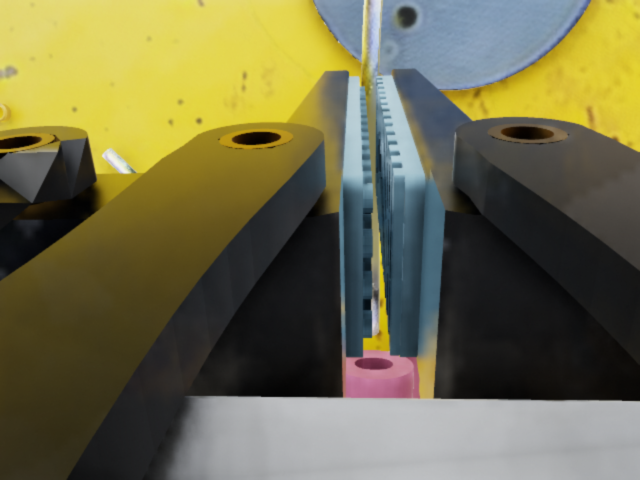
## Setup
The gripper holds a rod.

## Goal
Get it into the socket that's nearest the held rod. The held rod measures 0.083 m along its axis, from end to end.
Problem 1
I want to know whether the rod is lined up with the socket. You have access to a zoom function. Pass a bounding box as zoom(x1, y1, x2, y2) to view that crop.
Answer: zoom(250, 210, 480, 440)
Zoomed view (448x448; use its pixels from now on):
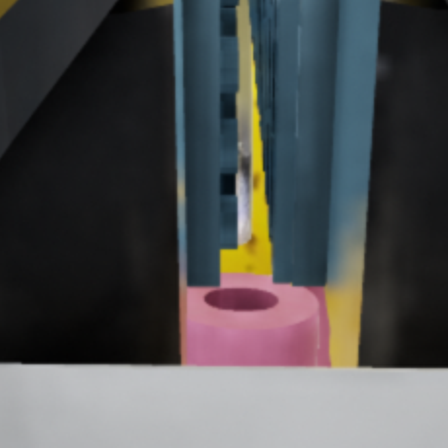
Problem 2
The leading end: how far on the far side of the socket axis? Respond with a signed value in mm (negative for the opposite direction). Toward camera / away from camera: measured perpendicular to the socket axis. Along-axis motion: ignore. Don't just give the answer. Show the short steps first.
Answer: Leading end at x=237, y=238, socket at x=241, y=299
Gap along the axis ≈ 9.0 mm
Pushed straight in, it lands at x=235, y=310
Its miss has a component of 11.7 px nearer to the camera
Scale that way ≈ 3.07 px/mm
Offset = 11.7 / 3.07 = 3.8 mm
=> -3.8
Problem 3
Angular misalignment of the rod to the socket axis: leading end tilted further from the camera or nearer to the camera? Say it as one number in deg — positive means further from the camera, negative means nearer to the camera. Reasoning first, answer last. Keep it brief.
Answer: If it were straight, the rod would be seen about 72° from end-on
It's seen about 56° from end-on
Its rear end leans 72 - 56 = 16° nearer to the camera, so its leading end points further from the camera
=> 16
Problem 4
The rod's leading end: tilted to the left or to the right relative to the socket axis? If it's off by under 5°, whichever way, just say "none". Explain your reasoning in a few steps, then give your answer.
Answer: Leading end at x=237, y=238
20 mm back along its center line: x=240, y=87
If it were straight, that would be at x=241, y=72
The difference has a component of 0.8 px to the left
At about 8.85 px/mm, that's 0.8 / 8.85 = 0.1 mm
Its rear end leans asin(0.1 / 20) = 0° that way
=> none
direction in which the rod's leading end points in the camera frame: [0.02, 0.91, 0.42]
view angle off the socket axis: 69°
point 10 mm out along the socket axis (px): x=243, y=220
